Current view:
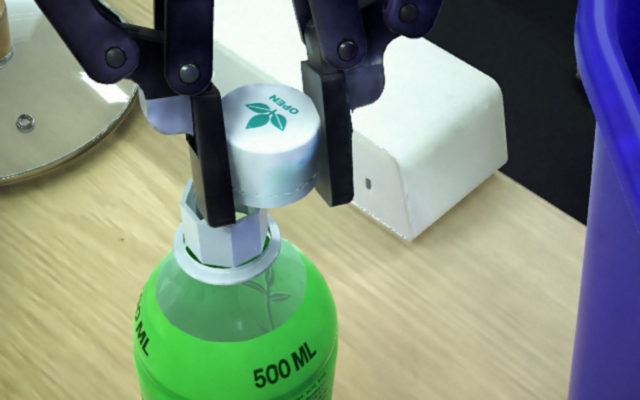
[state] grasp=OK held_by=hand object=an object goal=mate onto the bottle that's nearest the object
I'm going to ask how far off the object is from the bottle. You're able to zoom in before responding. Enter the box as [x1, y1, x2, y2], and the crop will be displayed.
[110, 20, 420, 330]
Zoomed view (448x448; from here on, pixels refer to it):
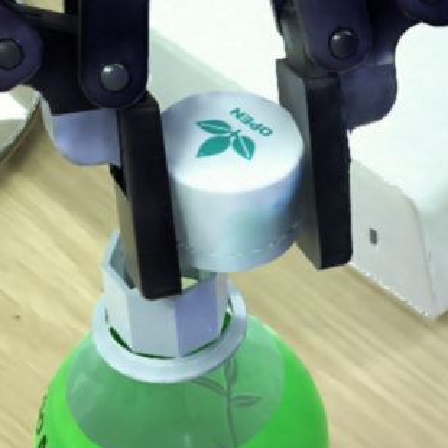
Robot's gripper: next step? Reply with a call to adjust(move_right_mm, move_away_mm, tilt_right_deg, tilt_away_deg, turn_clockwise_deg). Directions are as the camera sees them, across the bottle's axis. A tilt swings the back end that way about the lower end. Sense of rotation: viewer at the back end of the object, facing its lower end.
adjust(-12.7, -1.7, -3, -2, 0)
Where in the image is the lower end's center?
(226, 219)
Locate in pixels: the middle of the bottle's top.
(163, 255)
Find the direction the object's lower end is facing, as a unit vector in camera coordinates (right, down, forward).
[-0.04, 0.72, 0.70]
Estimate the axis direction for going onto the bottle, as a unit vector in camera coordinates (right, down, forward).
[0.01, 0.69, 0.73]
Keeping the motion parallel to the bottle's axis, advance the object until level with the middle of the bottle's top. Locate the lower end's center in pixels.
(227, 243)
